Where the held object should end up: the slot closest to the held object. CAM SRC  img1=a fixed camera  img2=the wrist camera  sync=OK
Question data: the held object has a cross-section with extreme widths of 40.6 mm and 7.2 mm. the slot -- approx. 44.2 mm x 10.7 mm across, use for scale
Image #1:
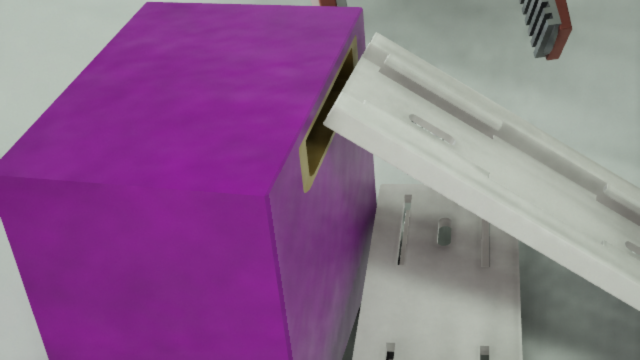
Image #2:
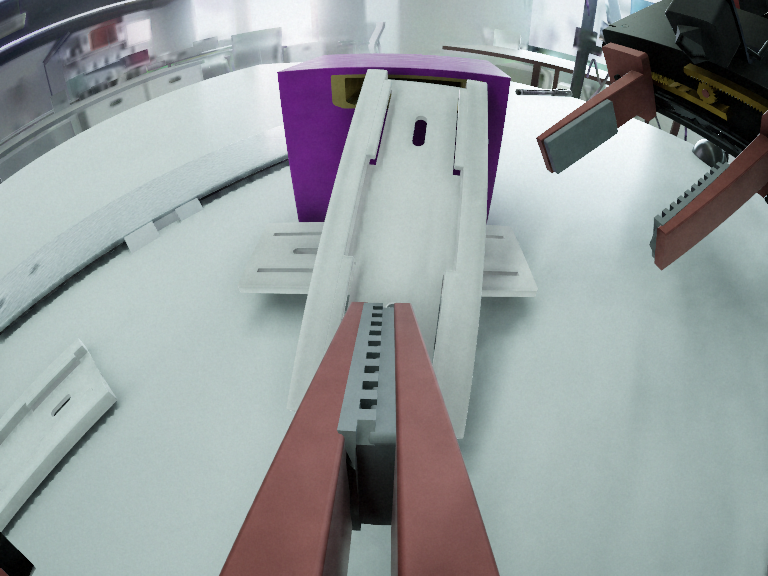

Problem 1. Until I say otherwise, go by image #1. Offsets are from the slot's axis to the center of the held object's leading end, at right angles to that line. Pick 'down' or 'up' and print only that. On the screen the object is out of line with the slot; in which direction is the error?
up

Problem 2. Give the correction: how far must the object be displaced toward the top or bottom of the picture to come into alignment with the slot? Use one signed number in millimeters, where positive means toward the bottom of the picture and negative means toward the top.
+8.4 mm

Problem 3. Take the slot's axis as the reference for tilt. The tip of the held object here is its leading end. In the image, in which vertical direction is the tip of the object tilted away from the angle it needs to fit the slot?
Up

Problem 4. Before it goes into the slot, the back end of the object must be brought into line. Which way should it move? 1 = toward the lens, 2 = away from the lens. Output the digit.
1

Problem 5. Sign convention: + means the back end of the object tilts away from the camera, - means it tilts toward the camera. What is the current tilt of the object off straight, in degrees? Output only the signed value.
+14

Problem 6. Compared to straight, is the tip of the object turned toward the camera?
Yes

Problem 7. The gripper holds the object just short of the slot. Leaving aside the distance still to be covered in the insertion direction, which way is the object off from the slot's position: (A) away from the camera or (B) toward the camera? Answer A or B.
A
